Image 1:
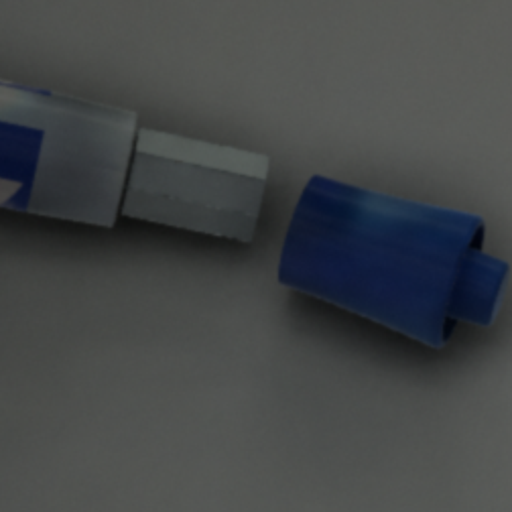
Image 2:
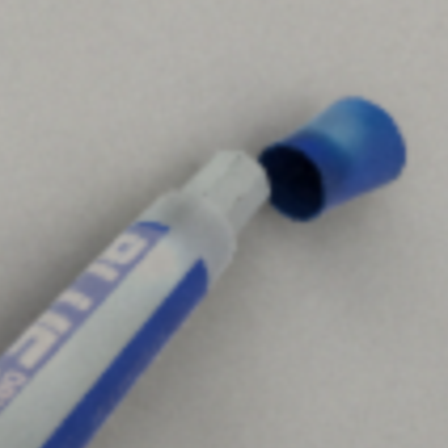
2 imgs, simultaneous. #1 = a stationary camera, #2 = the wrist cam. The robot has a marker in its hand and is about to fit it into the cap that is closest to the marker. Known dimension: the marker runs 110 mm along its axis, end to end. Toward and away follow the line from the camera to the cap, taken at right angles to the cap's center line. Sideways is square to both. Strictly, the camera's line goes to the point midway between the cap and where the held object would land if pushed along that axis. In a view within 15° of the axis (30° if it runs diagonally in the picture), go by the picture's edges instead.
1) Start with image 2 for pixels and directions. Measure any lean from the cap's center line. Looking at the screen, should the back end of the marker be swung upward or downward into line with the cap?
upward
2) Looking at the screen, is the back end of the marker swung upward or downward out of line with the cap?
downward
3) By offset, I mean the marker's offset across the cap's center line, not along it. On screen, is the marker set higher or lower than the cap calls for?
higher
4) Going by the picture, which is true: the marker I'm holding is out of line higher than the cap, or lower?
higher
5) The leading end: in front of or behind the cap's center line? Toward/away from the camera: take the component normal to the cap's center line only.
behind
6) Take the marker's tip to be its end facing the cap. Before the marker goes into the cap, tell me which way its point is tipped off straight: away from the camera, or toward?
Away
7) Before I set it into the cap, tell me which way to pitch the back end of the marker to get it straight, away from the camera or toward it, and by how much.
Away from the camera by 9°
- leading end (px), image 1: (259, 199)
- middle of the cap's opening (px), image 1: (298, 229)
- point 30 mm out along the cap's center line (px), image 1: (92, 161)
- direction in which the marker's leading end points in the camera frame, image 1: [0.97, 0.21, 0.14]
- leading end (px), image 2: (237, 180)
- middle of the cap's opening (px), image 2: (290, 182)
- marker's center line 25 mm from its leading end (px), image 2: (177, 248)
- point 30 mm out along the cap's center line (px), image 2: (182, 242)
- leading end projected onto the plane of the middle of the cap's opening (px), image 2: (263, 166)
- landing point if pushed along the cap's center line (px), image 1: (310, 216)
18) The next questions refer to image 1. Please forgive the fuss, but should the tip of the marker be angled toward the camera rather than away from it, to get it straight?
Yes
